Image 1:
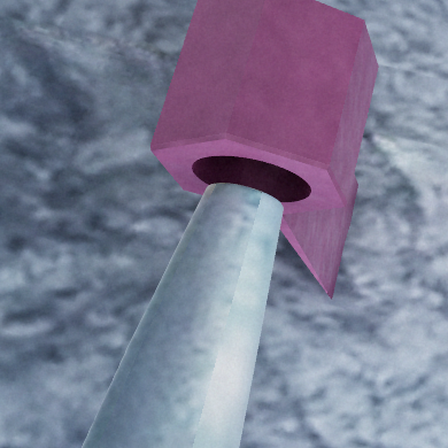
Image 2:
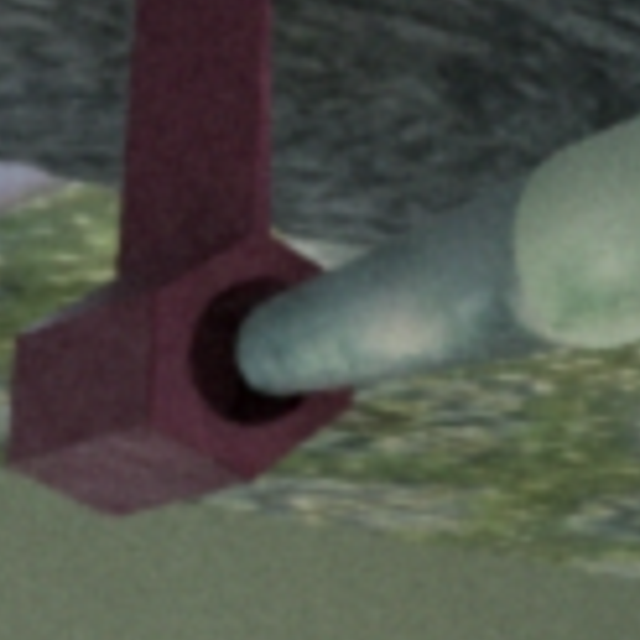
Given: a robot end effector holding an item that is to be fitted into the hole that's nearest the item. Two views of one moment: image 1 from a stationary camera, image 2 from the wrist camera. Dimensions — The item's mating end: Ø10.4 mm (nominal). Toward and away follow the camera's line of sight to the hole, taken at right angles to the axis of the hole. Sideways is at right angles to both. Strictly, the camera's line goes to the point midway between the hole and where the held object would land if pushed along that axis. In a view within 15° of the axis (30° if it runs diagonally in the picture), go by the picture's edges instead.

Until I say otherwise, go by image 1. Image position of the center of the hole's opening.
(252, 180)
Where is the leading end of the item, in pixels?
(246, 196)
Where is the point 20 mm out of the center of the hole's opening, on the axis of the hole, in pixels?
(204, 354)
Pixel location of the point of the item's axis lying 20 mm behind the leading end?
(183, 373)
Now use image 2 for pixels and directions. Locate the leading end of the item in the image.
(276, 347)
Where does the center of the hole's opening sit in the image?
(259, 350)
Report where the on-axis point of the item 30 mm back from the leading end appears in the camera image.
(545, 264)
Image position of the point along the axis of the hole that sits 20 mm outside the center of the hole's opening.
(418, 301)
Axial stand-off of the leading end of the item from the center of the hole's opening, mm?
2.1 mm
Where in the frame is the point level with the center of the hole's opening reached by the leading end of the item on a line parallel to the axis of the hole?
(260, 352)
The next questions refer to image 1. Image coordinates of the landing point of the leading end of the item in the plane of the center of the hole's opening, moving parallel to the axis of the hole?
(251, 179)
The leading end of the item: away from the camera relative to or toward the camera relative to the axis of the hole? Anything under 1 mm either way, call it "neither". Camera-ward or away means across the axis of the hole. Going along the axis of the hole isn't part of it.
neither
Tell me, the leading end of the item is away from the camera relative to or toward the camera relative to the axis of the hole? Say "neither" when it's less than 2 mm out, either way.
neither
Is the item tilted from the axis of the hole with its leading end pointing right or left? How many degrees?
right, 4°
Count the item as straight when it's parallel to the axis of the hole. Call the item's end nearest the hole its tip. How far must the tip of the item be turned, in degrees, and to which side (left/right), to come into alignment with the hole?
4 degrees, left
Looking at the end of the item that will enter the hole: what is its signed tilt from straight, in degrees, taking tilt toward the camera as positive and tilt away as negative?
2°
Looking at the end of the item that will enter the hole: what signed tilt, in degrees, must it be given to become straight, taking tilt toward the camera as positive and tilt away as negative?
-2°
